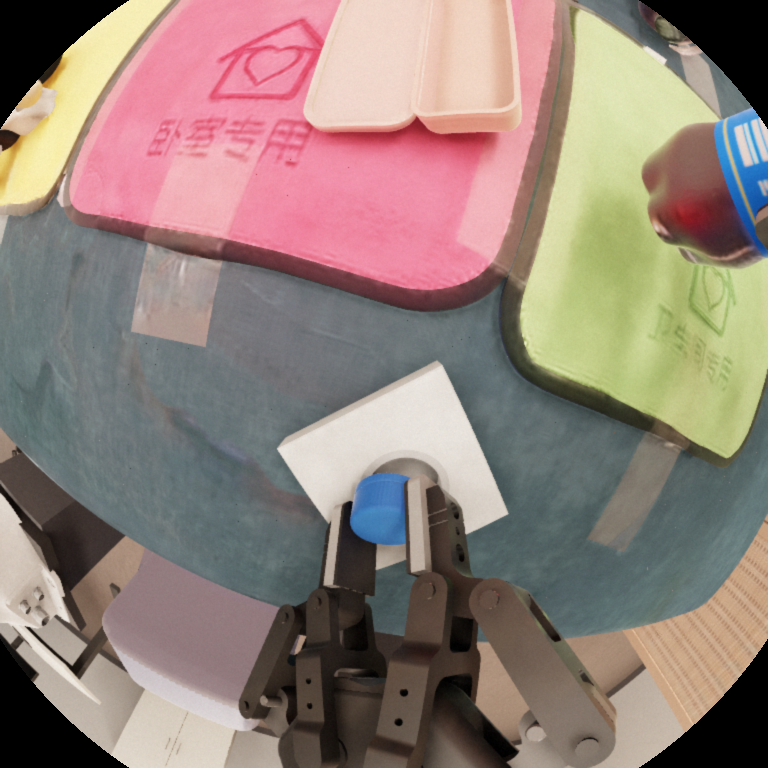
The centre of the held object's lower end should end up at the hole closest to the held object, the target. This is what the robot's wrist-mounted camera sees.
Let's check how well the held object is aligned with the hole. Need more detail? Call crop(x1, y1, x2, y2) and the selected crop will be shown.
crop(290, 400, 470, 580)
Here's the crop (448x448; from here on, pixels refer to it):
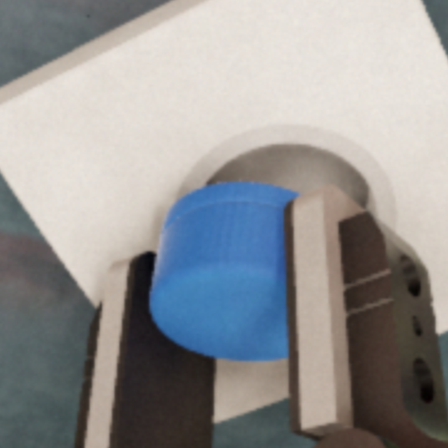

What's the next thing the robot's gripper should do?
Swing the held object's rear end 8° to the right and 21° toward the viewer, pivoting on its leading end. Move the held object 6.0 mm to the right and 2.8 mm away from the viewer. Then push it straight in.

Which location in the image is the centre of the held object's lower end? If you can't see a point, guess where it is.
[251, 236]

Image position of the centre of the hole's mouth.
[285, 225]

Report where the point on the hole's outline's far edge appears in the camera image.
[290, 298]

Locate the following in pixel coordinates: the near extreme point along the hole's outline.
[280, 143]

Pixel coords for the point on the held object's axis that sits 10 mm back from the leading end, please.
[245, 285]

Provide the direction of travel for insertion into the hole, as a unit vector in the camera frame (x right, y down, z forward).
[0.00, -0.21, 0.98]

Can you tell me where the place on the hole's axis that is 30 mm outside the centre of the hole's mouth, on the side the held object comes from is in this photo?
[296, 329]

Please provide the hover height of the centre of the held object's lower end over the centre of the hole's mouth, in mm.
7.4 mm

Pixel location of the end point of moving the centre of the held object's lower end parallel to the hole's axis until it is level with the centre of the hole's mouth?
[250, 214]
